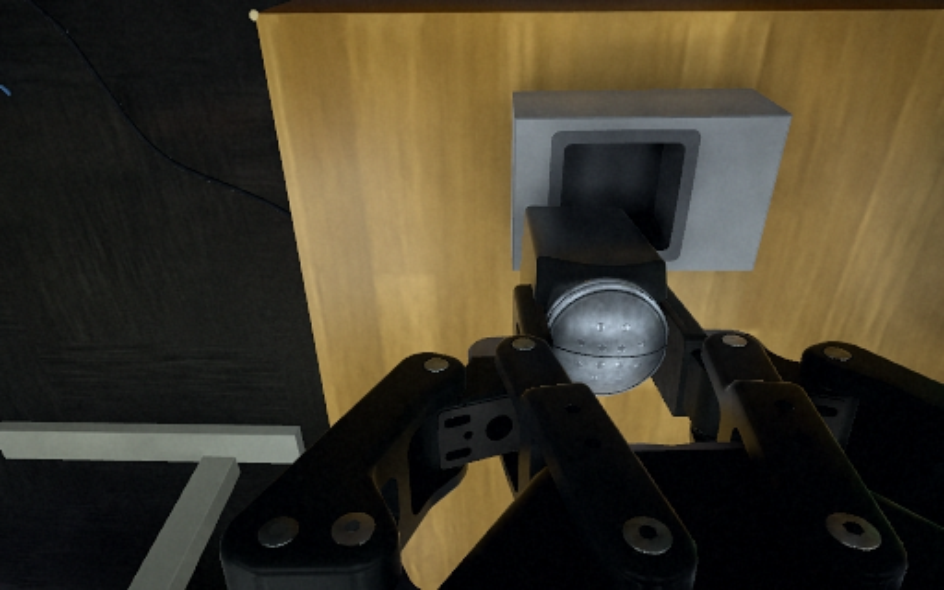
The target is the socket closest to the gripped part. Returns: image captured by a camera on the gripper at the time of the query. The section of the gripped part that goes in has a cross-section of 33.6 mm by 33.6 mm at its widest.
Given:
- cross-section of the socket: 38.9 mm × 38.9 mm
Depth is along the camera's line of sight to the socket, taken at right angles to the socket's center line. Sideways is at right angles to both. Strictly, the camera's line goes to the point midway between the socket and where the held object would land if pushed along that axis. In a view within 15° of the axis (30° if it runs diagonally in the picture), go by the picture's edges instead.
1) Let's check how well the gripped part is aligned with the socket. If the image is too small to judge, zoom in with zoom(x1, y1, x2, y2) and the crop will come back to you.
zoom(330, 50, 820, 540)
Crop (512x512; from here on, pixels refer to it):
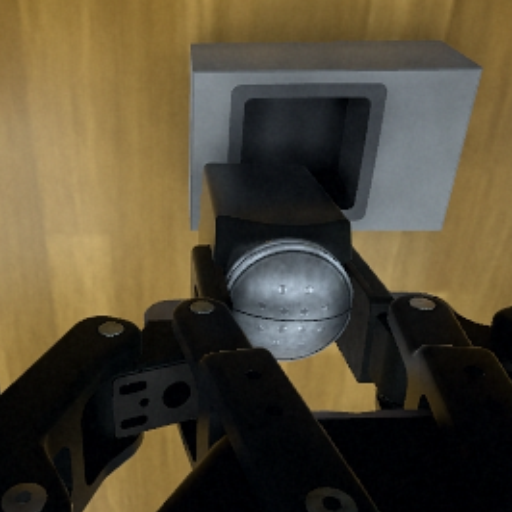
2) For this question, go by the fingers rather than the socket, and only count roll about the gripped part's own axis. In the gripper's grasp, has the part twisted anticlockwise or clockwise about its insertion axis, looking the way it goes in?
Clockwise
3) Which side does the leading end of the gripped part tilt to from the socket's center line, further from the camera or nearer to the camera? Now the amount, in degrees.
Further, 6.5 degrees
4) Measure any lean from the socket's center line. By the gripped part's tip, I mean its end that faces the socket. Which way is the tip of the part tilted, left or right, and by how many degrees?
Left, 4.3 degrees
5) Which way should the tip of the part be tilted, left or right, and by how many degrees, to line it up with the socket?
Right, 4.3 degrees
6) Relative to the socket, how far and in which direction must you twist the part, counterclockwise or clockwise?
Twist it 2.9° counterclockwise.
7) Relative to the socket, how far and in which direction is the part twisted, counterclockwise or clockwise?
It's twisted 2.9° clockwise.
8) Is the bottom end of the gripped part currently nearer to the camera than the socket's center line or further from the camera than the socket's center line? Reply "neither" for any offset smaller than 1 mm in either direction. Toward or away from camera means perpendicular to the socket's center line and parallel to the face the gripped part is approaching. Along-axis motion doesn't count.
Further
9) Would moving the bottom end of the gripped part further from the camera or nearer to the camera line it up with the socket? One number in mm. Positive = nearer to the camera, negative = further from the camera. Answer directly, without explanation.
10
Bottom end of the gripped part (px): (250, 211)
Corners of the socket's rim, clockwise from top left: (244, 97), (373, 96), (354, 210), (237, 210)
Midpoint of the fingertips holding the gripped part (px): (266, 273)
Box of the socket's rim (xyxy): [237, 96, 373, 210]
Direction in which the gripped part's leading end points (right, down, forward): [0.01, -0.41, 0.91]
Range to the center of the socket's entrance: 21.0 cm
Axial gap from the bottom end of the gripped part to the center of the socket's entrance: 6 mm
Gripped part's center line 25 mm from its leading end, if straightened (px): (258, 251)
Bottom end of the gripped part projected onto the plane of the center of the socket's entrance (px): (248, 203)
